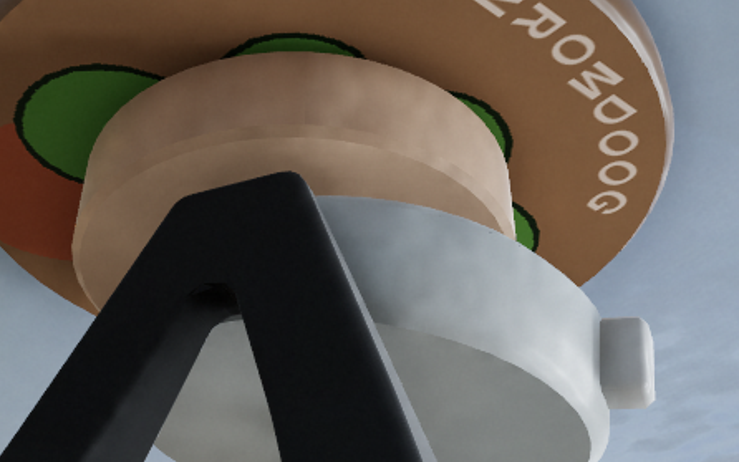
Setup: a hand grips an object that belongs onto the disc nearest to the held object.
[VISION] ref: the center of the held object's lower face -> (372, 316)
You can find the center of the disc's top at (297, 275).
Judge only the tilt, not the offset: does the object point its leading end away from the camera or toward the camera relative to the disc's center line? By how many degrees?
toward, 3.4 degrees
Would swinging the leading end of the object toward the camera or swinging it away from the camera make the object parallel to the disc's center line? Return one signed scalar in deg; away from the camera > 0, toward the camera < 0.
3.4
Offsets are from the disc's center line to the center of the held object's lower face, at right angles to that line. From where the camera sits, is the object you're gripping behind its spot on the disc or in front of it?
In front
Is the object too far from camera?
No
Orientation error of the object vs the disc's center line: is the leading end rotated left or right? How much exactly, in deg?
right, 8.0 degrees
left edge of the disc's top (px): (71, 275)
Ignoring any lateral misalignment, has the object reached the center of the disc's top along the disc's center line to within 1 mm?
no
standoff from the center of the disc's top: 8.7 mm
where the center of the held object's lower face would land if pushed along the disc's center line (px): (371, 257)
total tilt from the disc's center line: 8.7 degrees
